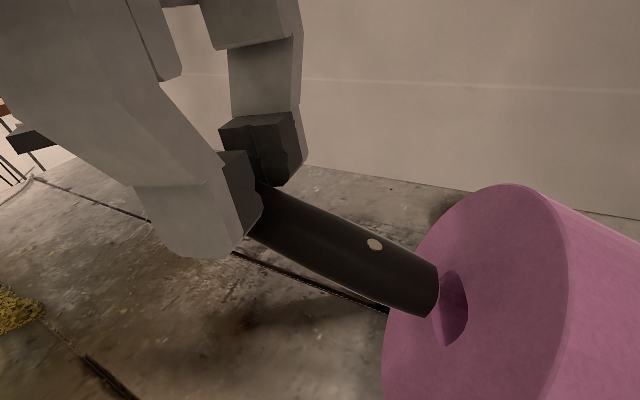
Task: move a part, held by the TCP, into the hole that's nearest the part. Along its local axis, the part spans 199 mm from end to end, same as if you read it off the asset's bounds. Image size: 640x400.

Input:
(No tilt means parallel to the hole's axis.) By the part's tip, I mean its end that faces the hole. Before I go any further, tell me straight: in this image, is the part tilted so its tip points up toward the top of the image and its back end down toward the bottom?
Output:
No

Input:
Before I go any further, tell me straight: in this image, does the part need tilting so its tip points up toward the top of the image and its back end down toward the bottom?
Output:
Yes

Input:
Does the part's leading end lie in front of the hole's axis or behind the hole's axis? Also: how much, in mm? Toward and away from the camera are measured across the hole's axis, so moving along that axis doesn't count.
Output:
In front, 2.1 mm

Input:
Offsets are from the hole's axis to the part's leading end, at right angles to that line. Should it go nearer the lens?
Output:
No

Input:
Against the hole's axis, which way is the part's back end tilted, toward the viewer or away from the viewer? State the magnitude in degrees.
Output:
Away, 8°

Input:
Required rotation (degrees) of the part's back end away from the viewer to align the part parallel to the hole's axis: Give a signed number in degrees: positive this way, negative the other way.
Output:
-8
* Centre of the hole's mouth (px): [447, 305]
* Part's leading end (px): [434, 295]
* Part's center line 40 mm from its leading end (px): [293, 224]
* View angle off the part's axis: 71°
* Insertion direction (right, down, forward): [0.90, 0.42, 0.09]
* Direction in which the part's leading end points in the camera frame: [0.90, 0.44, -0.06]
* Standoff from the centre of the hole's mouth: 5.4 mm
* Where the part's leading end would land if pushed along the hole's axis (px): [453, 303]
